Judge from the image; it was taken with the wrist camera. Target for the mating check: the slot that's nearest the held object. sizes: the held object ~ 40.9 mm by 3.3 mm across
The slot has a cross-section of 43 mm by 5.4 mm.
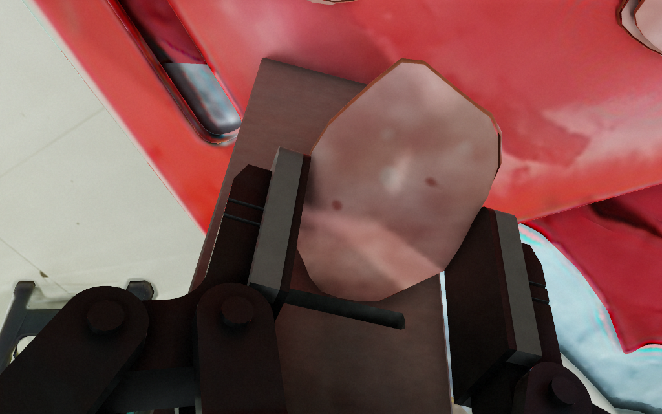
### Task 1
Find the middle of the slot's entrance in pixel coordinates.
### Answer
[321, 303]
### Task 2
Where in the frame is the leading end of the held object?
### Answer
[348, 297]
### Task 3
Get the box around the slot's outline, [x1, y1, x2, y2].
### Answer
[235, 278, 405, 329]
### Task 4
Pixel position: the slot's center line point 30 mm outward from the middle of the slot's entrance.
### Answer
[354, 213]
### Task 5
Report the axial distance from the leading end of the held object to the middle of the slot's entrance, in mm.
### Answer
2.1
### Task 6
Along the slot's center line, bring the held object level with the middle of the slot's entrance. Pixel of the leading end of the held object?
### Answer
[346, 303]
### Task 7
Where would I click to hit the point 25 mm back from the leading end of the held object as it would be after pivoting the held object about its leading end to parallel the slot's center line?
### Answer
[378, 223]
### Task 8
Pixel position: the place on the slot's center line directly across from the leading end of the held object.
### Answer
[323, 298]
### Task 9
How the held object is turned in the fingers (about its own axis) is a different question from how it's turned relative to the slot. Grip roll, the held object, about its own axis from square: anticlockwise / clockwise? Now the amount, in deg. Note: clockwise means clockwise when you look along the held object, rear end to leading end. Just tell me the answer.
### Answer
2° anticlockwise
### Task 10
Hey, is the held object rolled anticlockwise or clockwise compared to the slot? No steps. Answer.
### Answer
Anticlockwise
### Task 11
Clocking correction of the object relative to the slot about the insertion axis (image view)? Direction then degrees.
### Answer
CW 3 deg
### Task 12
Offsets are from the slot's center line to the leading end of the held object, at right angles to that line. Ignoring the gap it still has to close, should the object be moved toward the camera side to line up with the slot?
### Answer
Yes
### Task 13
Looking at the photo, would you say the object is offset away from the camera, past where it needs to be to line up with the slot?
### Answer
Yes
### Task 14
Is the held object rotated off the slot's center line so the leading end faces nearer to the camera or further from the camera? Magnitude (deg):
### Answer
1° nearer
